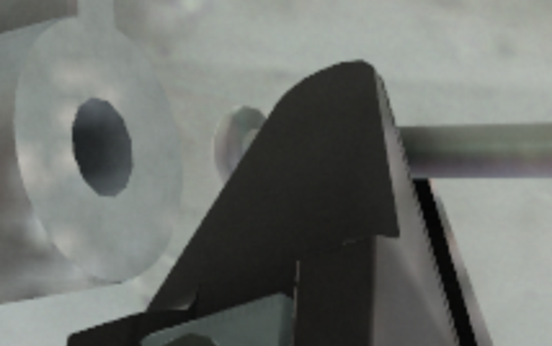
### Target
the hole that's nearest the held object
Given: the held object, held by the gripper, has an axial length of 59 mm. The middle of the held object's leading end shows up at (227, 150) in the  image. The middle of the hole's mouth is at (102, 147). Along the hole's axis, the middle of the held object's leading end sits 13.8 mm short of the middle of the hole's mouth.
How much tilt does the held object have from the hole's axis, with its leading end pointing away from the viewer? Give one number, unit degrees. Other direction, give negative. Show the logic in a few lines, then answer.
If it were straight, the held object would be seen about 57° from end-on
It's seen about 47° from end-on
Its tail end leans 57 - 47 = 10° toward the viewer, so its leading end points away from the viewer
Final answer: 10
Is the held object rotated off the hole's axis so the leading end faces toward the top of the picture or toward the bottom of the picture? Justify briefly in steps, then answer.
Leading end at (227, 150)
20 mm back along its center line: (435, 146)
If it were straight, that would be at (455, 101)
The difference has a component of 38.6 px toward the bottom of the picture
At about 14.19 px/mm, that's 38.6 / 14.19 = 2.7 mm
Its tail end leans asin(2.7 / 20) = 8° that way, so its leading end points toward the top of the picture
Final answer: Up
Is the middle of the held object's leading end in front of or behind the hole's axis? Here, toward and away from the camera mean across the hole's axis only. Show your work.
Leading end at (227, 150), hole at (102, 147)
Gap along the axis ≈ 13.8 mm
Pushed straight in, it lands at (88, 180)
Its miss has a component of 21.6 px toward the viewer
Scale that way ≈ 7.46 px/mm
Offset = 21.6 / 7.46 = 2.9 mm
Final answer: In front
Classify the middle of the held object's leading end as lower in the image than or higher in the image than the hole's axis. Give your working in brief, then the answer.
Leading end at (227, 150), hole at (102, 147)
Gap along the axis ≈ 13.8 mm
Pushed straight in, it lands at (88, 180)
Its miss has a component of 29.3 px toward the bottom of the picture
Scale that way ≈ 12.28 px/mm
Offset = 29.3 / 12.28 = 2.4 mm
Final answer: Lower
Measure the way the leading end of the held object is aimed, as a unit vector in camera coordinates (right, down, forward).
[-0.73, 0.05, 0.68]
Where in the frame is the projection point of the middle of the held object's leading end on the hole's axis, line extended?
(240, 116)
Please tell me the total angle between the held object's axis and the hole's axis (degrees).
13 degrees
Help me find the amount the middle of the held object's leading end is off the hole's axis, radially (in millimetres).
3.7 mm
